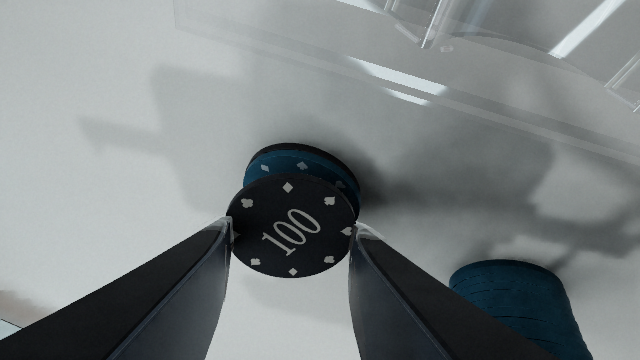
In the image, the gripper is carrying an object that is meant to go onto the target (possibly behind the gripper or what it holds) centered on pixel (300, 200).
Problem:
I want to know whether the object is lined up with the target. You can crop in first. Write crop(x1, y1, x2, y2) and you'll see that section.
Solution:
crop(160, 110, 380, 330)
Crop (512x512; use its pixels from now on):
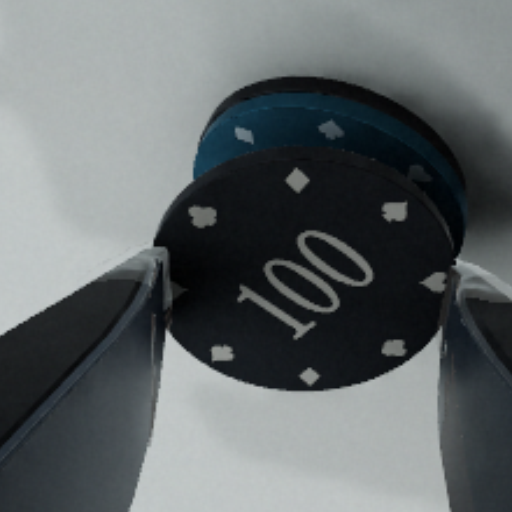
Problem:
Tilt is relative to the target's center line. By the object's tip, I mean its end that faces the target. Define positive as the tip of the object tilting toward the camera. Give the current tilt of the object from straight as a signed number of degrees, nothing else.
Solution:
-17
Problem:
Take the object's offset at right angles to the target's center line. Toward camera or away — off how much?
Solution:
1.6 mm toward the camera.
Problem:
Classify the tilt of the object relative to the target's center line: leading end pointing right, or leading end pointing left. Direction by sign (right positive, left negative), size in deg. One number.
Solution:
-11
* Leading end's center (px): [304, 270]
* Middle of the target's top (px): [325, 211]
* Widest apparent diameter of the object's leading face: 302 px
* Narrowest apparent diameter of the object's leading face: 230 px
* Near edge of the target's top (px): [358, 119]
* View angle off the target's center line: 52°
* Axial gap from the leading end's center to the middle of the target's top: 11.4 mm
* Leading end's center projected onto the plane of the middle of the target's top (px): [328, 204]
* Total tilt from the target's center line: 20°
